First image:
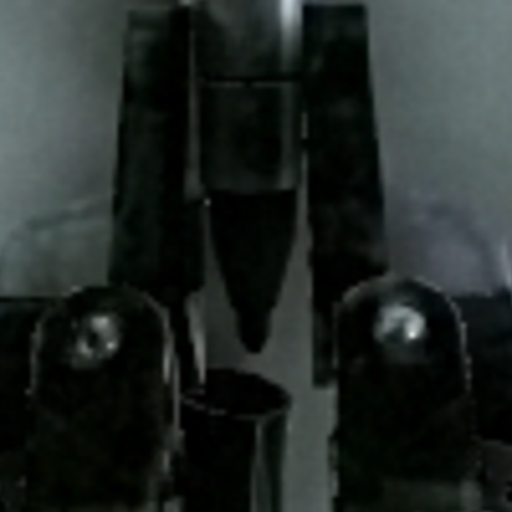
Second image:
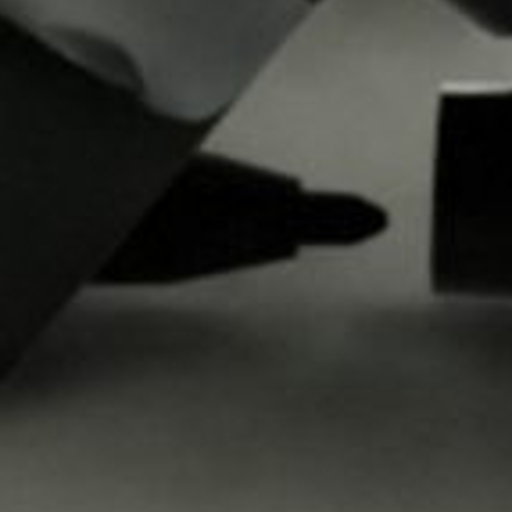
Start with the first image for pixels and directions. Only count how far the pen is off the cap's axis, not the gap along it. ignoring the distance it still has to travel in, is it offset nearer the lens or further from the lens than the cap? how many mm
further from the lens, 4 mm
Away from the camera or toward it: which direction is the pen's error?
Away from the camera.
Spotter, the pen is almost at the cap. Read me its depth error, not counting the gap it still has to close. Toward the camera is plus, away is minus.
-4 mm
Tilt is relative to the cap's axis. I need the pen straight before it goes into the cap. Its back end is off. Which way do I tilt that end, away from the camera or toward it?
Away from the camera.
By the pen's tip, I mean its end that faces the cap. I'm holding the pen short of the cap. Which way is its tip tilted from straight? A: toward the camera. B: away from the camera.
B
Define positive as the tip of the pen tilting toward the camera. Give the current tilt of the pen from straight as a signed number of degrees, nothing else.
-6.9
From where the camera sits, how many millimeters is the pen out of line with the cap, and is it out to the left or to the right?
2 mm, to the right
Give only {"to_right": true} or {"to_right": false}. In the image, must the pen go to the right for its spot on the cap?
{"to_right": false}
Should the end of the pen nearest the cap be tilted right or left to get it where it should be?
left
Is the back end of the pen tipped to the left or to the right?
left
